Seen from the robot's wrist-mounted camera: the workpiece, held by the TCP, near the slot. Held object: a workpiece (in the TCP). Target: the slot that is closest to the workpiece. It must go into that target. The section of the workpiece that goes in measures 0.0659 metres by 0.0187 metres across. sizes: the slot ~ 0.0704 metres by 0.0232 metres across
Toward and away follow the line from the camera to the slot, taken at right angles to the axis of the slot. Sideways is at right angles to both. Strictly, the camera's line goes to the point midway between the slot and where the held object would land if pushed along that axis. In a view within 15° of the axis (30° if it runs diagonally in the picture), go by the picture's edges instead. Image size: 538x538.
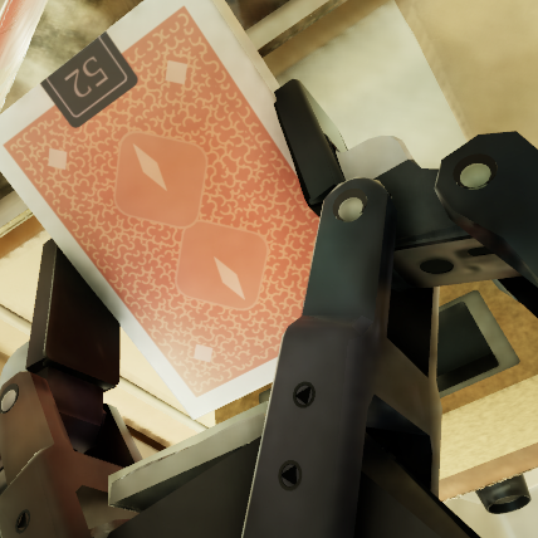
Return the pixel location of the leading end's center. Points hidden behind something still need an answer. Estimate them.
[298, 350]
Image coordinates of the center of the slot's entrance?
[372, 381]
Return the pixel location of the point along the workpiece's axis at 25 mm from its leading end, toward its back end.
[245, 277]
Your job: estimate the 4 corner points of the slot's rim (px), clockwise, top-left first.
[271, 392], [463, 300], [500, 366], [282, 461]
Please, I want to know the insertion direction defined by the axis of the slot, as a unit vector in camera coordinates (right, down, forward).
[0.56, 0.61, 0.56]
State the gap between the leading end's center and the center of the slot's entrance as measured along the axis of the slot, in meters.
0.0351
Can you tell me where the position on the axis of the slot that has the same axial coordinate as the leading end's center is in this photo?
[316, 328]
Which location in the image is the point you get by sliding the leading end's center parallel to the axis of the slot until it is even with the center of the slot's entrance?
[357, 401]
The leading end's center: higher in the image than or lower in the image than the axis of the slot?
Lower
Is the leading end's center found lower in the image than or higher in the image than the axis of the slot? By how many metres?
0.0077 m lower
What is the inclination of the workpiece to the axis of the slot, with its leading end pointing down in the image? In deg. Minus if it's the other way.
12
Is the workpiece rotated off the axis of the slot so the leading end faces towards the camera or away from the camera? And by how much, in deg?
23 deg towards
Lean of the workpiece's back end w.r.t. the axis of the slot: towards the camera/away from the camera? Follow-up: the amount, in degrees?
23 deg away
